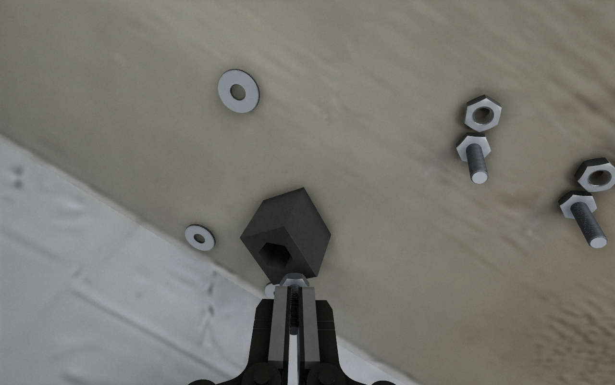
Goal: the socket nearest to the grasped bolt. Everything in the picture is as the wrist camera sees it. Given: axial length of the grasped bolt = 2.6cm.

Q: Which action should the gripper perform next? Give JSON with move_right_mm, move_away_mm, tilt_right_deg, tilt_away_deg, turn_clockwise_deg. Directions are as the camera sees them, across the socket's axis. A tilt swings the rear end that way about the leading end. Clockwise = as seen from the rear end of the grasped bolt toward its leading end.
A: {"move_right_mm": -12.9, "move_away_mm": -0.3, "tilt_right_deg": -14, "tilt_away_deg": 9, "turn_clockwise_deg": 0}
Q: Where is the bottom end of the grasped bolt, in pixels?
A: [294, 282]
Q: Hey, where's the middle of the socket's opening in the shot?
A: [275, 255]
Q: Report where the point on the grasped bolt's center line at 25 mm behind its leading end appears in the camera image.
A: [294, 327]
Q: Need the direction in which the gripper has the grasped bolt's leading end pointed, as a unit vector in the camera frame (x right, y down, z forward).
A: [-0.02, -0.51, 0.86]
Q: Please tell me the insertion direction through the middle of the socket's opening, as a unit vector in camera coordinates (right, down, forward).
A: [0.26, -0.54, 0.80]
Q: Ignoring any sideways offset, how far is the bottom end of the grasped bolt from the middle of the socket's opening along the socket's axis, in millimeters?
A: 10 mm
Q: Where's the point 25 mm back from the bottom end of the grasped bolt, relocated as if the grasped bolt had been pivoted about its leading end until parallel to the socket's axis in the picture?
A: [276, 328]
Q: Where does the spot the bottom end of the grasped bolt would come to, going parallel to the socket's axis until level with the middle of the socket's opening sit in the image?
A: [300, 267]
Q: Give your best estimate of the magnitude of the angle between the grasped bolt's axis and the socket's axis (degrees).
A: 17 degrees
